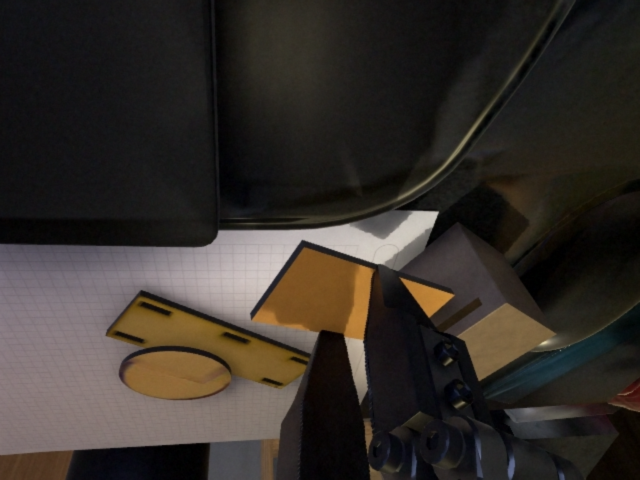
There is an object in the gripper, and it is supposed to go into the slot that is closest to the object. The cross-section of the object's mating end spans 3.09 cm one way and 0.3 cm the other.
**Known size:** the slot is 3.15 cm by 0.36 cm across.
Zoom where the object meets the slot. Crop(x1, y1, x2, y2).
crop(180, 100, 530, 450)
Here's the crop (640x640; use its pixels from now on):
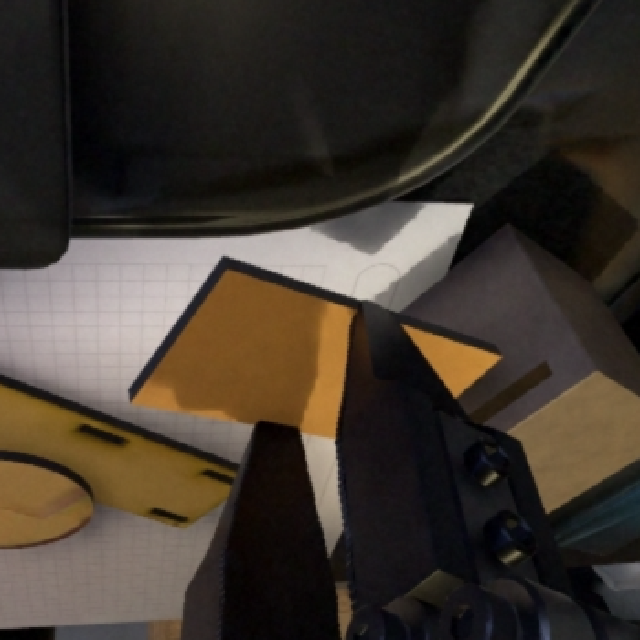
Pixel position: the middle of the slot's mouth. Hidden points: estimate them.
(487,410)
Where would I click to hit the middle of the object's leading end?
(447,399)
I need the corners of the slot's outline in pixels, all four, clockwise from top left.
(428,443), (545,360), (553,374), (433,458)
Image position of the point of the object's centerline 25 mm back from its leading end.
(351,375)
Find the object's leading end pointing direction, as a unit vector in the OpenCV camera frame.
[0.82, 0.27, 0.51]
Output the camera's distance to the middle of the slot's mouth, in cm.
17.0 cm
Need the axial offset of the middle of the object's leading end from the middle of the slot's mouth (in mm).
12.1 mm
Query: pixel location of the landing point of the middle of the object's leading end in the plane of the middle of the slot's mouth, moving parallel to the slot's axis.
(484,418)
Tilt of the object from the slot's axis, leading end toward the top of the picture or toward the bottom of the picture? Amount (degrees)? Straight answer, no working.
Up, 8.9°
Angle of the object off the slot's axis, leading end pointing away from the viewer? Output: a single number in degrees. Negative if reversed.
-0.1
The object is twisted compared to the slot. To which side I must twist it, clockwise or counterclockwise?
Clockwise
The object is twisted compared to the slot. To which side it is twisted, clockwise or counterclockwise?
Counterclockwise
